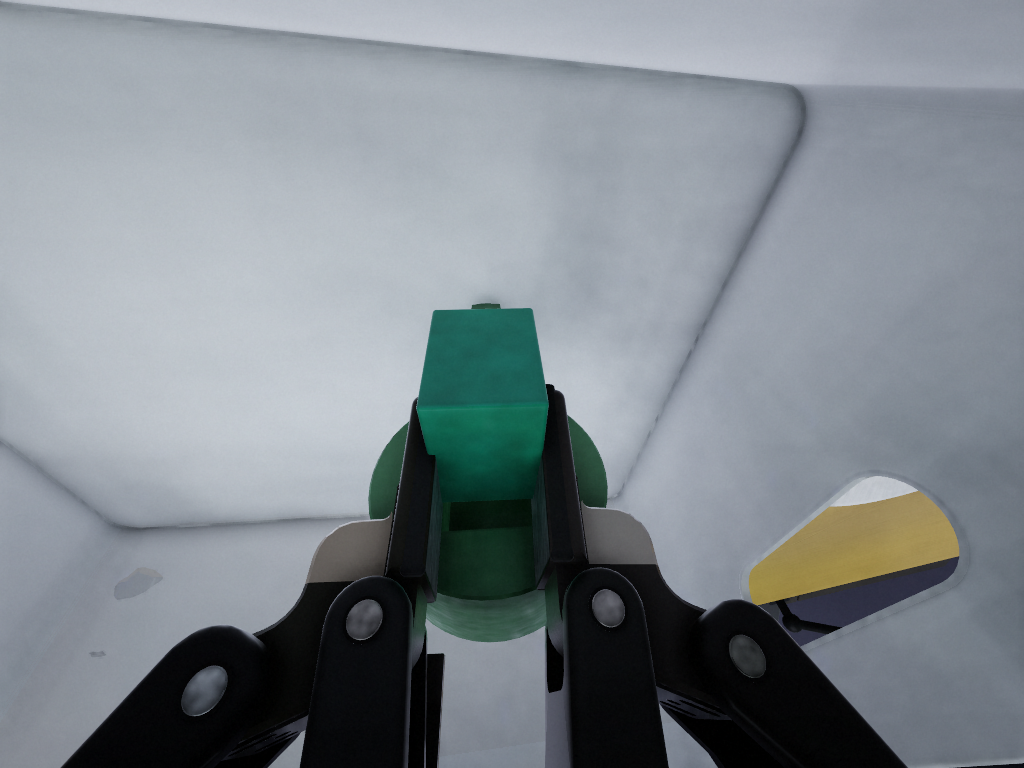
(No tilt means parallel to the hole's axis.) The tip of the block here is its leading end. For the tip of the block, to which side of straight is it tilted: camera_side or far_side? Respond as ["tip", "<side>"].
["tip", "far_side"]
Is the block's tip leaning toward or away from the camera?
It's leaning away from the camera.
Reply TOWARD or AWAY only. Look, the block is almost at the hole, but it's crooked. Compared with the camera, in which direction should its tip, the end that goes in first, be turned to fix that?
TOWARD
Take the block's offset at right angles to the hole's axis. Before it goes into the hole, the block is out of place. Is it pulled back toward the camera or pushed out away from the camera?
Pushed out
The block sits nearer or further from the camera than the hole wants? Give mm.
Further, 0.8 mm.
